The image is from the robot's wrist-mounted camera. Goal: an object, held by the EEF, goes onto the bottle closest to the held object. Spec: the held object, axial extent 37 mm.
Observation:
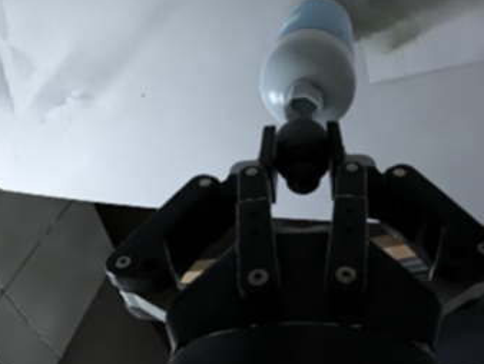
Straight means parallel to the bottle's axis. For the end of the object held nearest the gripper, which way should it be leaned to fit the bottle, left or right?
left
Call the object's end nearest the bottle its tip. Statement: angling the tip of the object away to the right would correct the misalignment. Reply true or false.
true
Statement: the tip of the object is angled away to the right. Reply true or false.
false
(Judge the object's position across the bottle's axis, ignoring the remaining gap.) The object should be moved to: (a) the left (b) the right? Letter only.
a
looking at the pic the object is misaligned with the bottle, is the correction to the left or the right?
to the left
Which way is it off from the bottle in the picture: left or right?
Right
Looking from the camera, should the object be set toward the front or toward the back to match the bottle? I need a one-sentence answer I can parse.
It should be set toward the front.
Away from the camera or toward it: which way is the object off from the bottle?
away
